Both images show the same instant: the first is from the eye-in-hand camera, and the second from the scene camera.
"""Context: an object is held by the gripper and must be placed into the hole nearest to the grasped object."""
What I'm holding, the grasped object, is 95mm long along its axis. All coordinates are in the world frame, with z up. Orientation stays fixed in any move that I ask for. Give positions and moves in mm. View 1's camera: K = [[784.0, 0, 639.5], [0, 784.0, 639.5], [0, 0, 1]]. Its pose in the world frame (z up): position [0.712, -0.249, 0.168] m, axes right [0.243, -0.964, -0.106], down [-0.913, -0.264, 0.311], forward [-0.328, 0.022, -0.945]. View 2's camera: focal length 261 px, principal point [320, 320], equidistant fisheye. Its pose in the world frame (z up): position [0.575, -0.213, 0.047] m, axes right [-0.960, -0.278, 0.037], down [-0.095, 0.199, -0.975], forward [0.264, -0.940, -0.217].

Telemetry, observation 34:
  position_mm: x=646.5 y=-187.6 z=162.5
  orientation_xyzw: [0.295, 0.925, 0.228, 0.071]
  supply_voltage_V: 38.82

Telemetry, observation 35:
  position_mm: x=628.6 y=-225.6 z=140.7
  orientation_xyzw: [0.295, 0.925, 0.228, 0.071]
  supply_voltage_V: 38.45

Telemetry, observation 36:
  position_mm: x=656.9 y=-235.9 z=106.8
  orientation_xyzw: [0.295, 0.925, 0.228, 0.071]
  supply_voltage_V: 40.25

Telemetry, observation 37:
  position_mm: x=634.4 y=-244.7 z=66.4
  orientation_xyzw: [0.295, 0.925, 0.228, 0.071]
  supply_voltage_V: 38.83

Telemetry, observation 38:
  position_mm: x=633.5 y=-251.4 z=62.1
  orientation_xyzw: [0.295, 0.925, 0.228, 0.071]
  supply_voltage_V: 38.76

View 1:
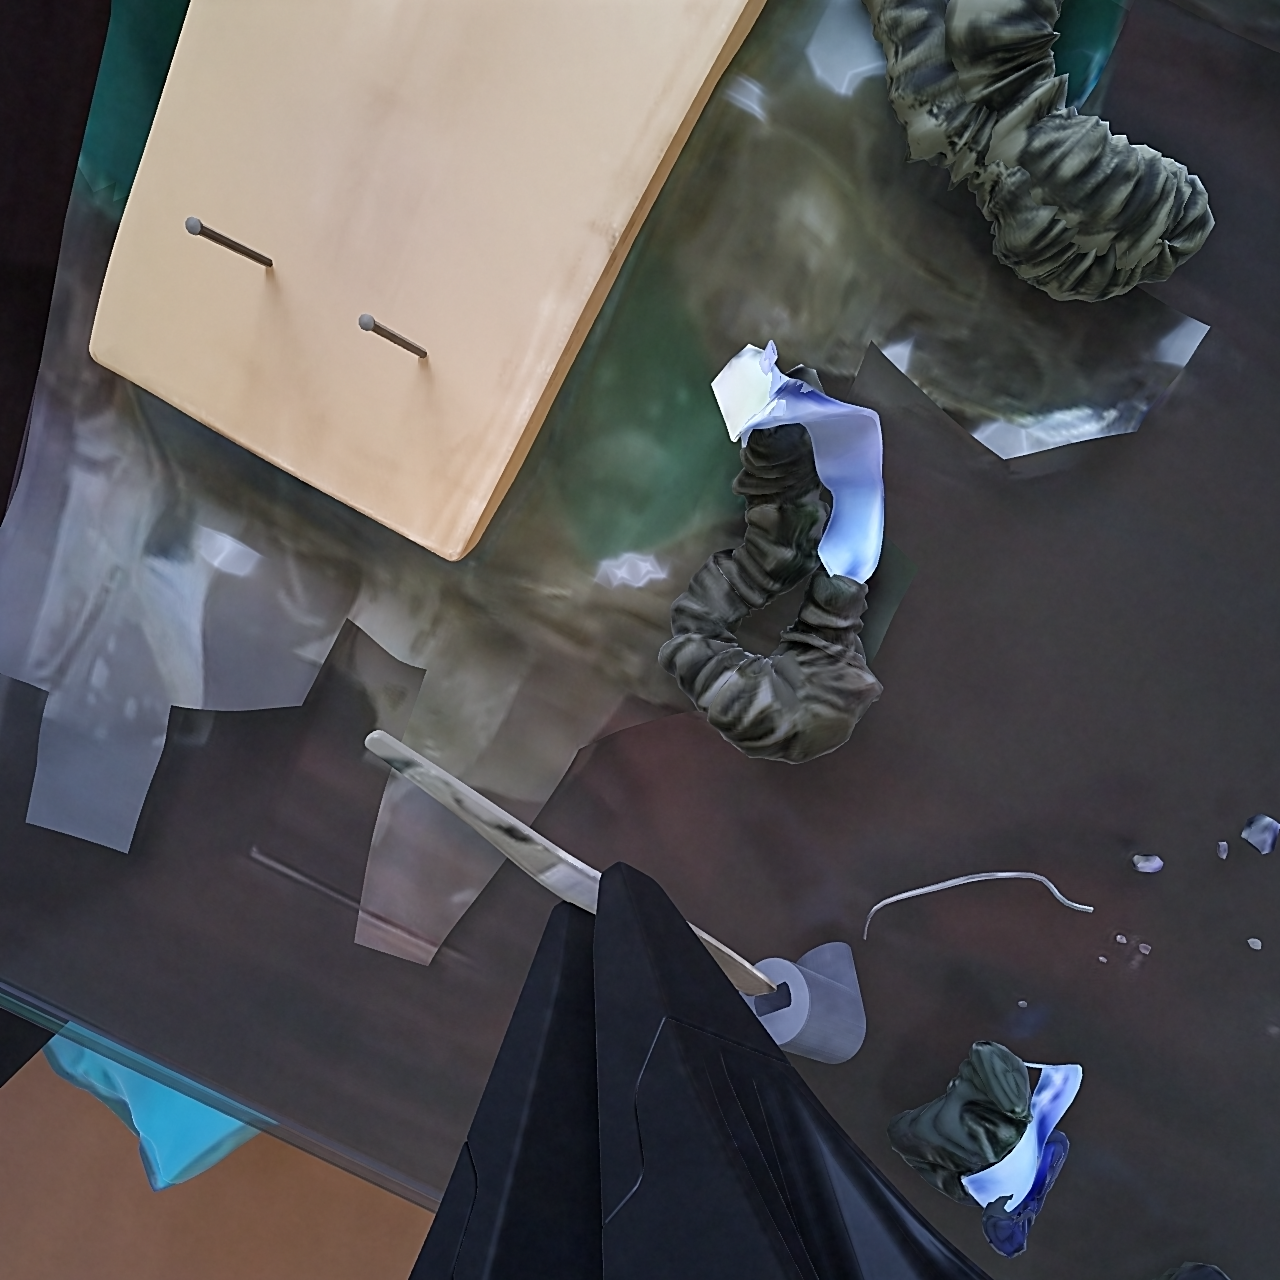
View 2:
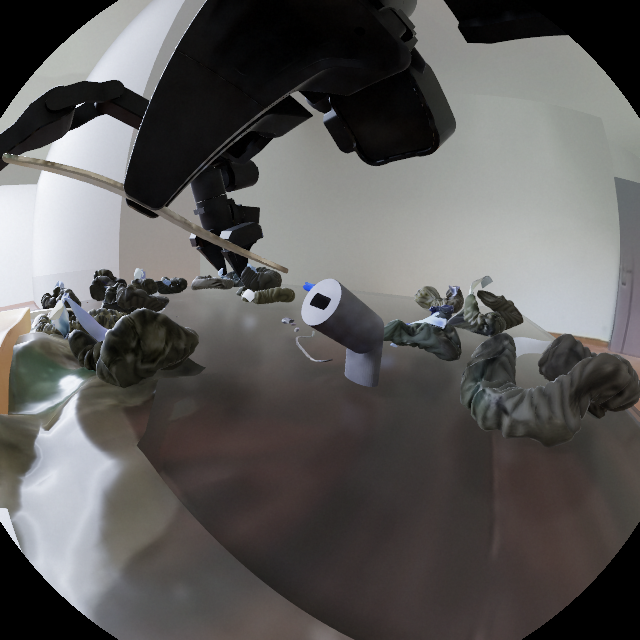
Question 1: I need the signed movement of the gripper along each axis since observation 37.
x=-0.9 y=-6.7 z=-4.3
